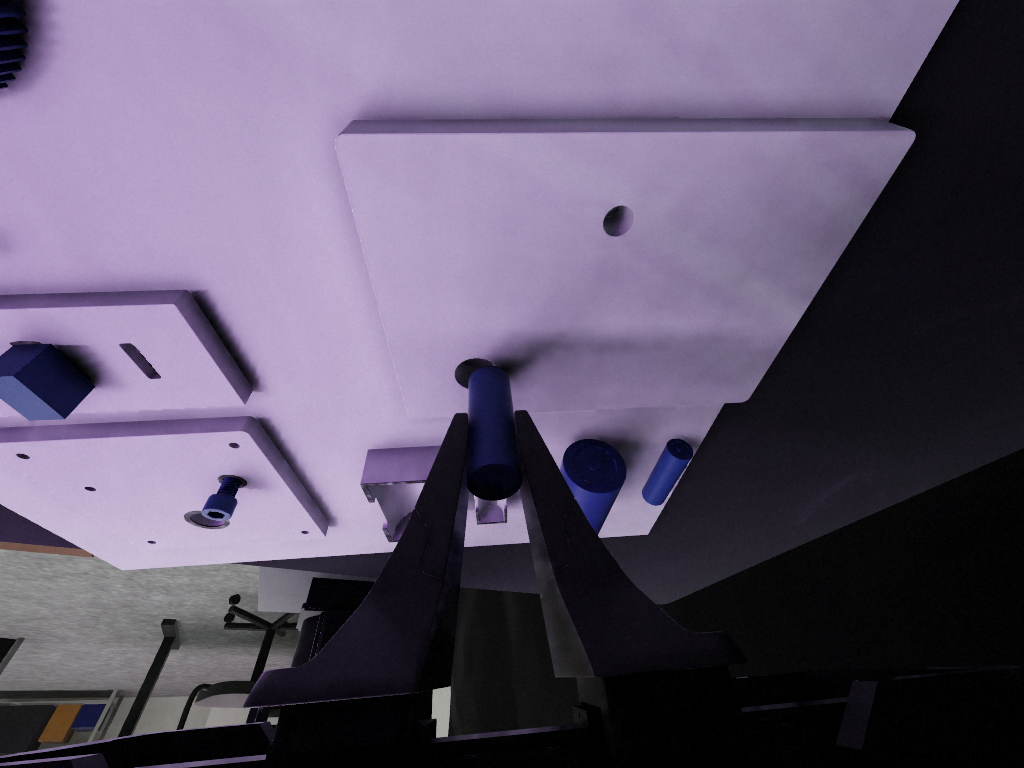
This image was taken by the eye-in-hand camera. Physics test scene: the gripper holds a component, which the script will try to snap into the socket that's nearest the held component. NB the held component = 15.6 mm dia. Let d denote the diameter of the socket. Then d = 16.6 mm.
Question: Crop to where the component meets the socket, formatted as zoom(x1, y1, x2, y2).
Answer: zoom(350, 280, 600, 530)
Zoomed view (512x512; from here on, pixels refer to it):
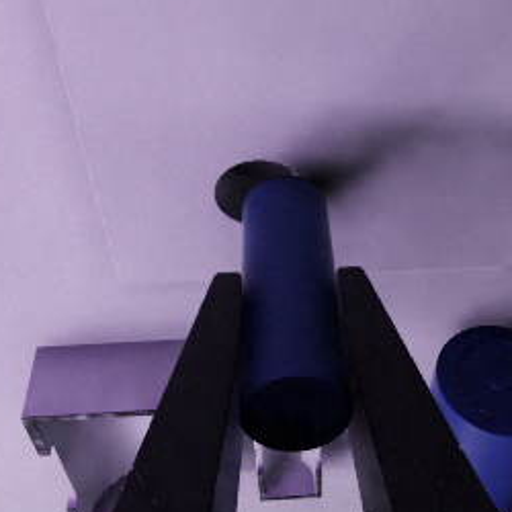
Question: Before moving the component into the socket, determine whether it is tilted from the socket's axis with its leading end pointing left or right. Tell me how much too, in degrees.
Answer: 0°
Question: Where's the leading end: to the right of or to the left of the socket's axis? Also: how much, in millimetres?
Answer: 4.7 mm right
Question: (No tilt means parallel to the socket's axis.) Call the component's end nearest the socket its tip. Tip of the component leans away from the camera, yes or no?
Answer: Yes
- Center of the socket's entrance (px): (259, 194)
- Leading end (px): (285, 208)
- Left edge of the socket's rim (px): (214, 195)
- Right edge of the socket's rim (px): (304, 193)
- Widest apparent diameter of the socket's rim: 89 px
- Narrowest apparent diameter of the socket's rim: 64 px
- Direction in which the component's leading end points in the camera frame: [-0.08, -0.59, 0.80]
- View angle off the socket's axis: 44°
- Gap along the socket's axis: 4.5 mm
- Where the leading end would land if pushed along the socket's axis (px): (284, 191)
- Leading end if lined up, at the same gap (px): (260, 211)
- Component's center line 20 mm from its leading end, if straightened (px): (289, 292)
